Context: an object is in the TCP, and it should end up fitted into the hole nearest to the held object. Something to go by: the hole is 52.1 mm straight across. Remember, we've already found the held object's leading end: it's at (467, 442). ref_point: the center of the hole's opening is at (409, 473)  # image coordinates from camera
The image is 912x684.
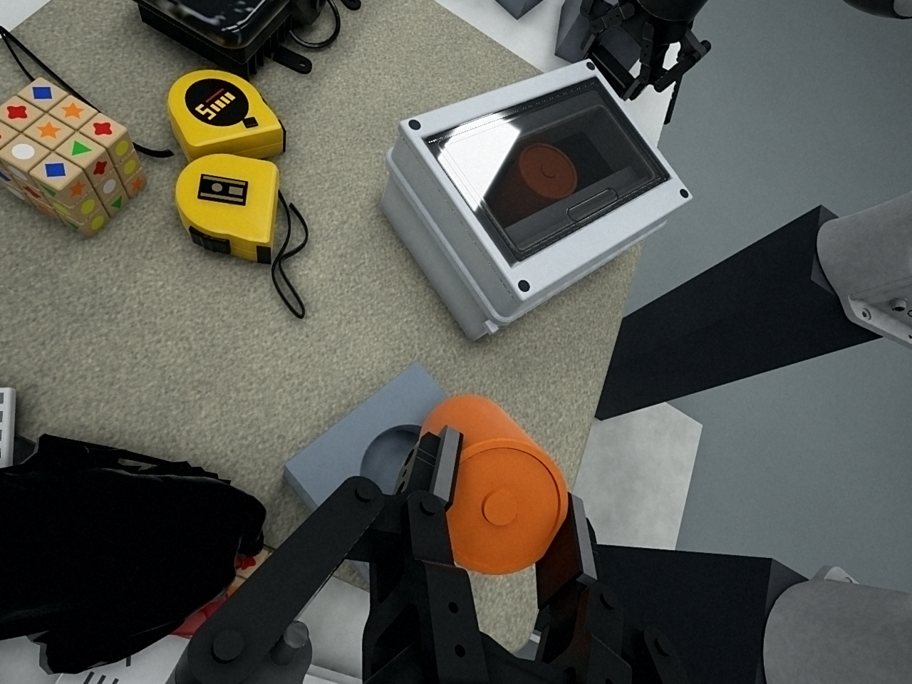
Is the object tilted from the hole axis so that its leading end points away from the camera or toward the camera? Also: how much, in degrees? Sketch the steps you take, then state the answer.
Leading end at (467, 442)
50 mm back along its center line: (484, 477)
If it were straight, that would be at (508, 426)
The difference has a component of 34.8 px toward the camera
At about 2.23 px/mm, that's 34.8 / 2.23 = 15.6 mm
Its rear end leans asin(15.6 / 50) = 18° that way, so its leading end points away from the camera
Answer: away, 18°

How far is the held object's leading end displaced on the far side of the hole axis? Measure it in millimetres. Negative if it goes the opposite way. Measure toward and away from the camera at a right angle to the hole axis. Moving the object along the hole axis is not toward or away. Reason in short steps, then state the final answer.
Leading end at (467, 442), hole at (409, 473)
Gap along the axis ≈ 32.6 mm
Pushed straight in, it lands at (447, 450)
Its miss has a component of 43.2 px away from the camera
Scale that way ≈ 1.76 px/mm
Offset = 43.2 / 1.76 = 24.5 mm
Answer: 24.5

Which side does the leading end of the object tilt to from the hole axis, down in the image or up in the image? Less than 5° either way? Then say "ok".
up
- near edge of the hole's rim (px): (362, 490)
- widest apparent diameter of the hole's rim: 100 px
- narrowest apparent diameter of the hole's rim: 95 px
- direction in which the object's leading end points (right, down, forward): [-0.12, -0.08, 0.99]
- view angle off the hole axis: 14°
